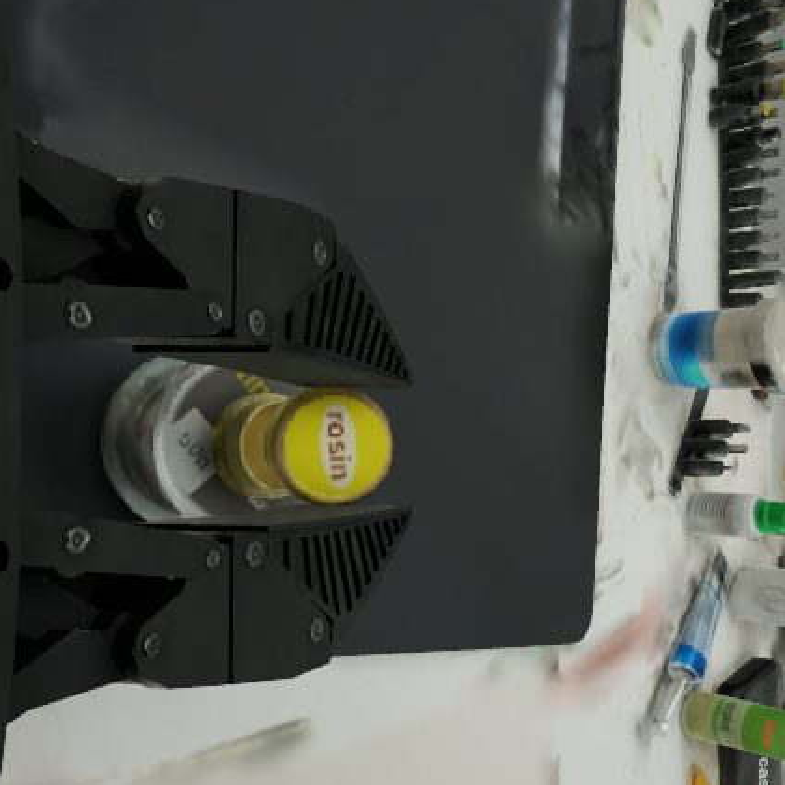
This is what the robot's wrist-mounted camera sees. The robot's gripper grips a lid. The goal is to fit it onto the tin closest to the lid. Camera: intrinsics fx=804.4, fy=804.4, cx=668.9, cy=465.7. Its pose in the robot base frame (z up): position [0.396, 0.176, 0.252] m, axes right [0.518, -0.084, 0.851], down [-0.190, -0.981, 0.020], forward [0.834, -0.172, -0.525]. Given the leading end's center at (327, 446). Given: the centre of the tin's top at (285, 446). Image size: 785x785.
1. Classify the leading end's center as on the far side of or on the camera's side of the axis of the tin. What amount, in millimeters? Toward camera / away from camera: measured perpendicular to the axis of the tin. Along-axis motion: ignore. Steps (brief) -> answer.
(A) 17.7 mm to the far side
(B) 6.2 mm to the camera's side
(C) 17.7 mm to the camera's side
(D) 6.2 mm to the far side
Leading end at (327, 446), tin at (285, 446)
Gap along the axis ≈ 27.4 mm
Pushed straight on, it lands at (264, 445)
Its miss has a component of 21.0 px towards the camera
Scale that way ≈ 3.39 px/mm
Offset = 21.0 / 3.39 = 6.2 mm
Answer: B

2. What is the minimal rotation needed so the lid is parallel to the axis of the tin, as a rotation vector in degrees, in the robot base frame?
[4, 18, 0]

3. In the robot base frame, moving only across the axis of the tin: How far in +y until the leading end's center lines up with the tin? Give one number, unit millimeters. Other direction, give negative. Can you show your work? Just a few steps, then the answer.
Move down in the image ≈ 0.1 mm, along [-0.18, -0.98, 0.00]
Move away from the camera ≈ 6.2 mm, along [0.98, -0.18, 0.00]
y: 0.1 × -0.98 + 6.2 × -0.18 = -1.2 mm
Answer: -1.2

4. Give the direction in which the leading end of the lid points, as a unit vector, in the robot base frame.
[0.31, -0.07, -0.95]

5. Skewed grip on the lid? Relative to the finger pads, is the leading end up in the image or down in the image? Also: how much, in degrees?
0°

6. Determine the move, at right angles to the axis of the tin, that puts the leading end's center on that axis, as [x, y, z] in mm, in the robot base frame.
[6.1, -1.2, 0.0]

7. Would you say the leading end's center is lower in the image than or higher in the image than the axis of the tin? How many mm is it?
higher, 0.1 mm

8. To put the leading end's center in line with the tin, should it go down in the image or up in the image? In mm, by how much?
down, 0.1 mm

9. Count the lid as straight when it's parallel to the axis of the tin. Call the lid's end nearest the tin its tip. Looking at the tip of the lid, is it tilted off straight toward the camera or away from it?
Away

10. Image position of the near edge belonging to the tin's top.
(238, 445)

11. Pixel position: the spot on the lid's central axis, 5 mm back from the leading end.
(333, 446)

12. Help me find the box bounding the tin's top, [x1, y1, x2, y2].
[238, 398, 328, 494]

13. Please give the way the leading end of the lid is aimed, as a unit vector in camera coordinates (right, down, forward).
[-0.64, -0.01, 0.77]
